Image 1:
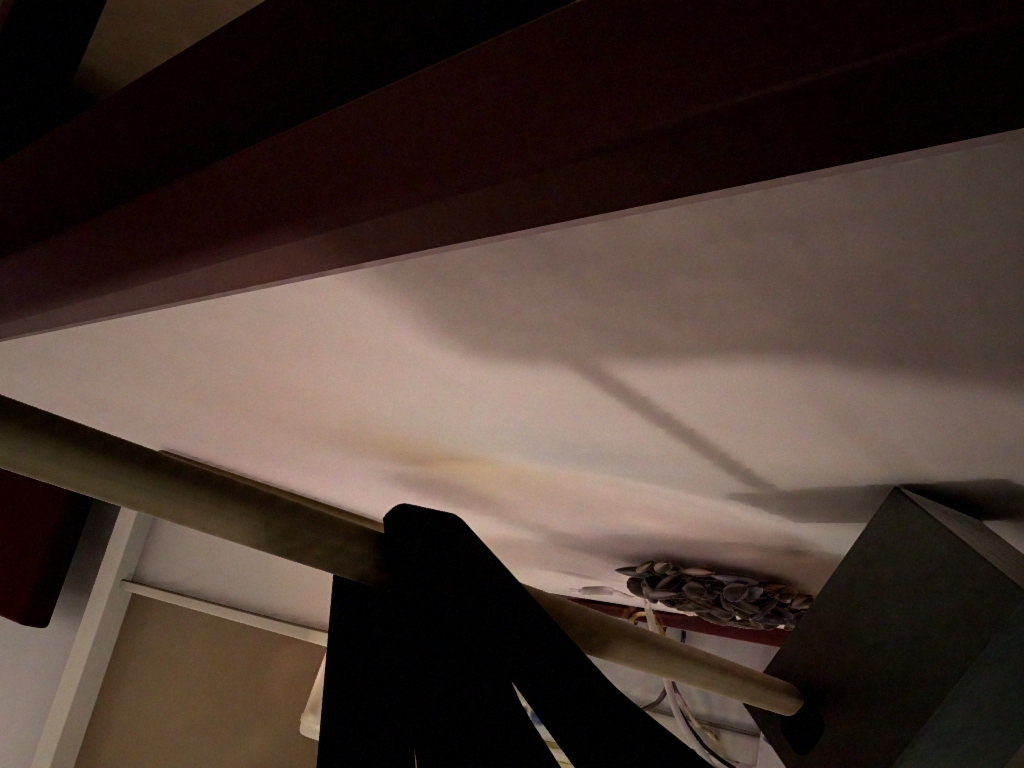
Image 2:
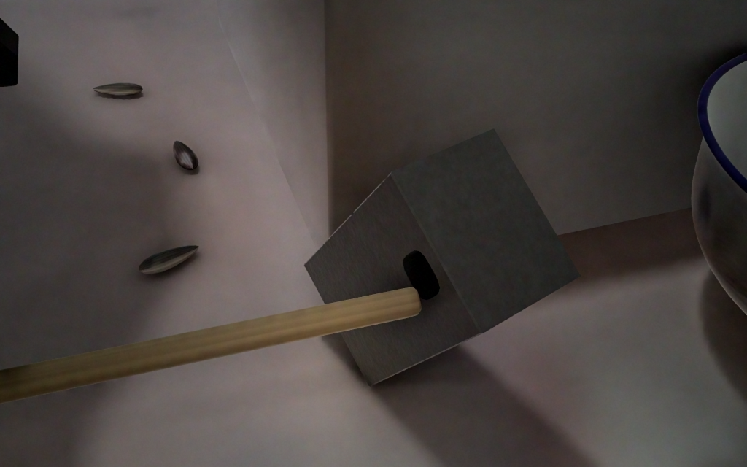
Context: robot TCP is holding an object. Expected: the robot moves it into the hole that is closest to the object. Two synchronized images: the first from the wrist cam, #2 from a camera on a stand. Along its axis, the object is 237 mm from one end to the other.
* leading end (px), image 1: [790, 700]
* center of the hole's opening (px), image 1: [801, 725]
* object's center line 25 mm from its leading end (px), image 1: [748, 685]
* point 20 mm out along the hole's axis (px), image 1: [741, 712]
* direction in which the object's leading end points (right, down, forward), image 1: [0.60, 0.38, 0.70]
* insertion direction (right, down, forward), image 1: [0.85, 0.32, 0.42]
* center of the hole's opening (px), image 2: [420, 275]
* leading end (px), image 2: [418, 300]
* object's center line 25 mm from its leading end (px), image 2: [317, 321]
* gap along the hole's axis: 0.0022 m
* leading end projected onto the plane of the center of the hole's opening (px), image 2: [425, 296]
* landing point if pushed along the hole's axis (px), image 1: [797, 701]
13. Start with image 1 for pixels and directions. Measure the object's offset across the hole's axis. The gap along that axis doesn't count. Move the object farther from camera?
No
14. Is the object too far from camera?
Yes
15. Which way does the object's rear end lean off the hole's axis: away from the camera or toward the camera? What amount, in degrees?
21° toward
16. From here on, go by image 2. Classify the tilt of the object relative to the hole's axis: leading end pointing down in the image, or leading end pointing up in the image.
down
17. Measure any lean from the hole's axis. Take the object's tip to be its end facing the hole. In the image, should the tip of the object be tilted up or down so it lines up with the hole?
up
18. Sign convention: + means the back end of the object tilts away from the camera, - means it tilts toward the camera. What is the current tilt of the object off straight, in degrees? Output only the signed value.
+15
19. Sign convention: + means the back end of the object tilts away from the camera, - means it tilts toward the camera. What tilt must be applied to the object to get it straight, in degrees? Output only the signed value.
-15
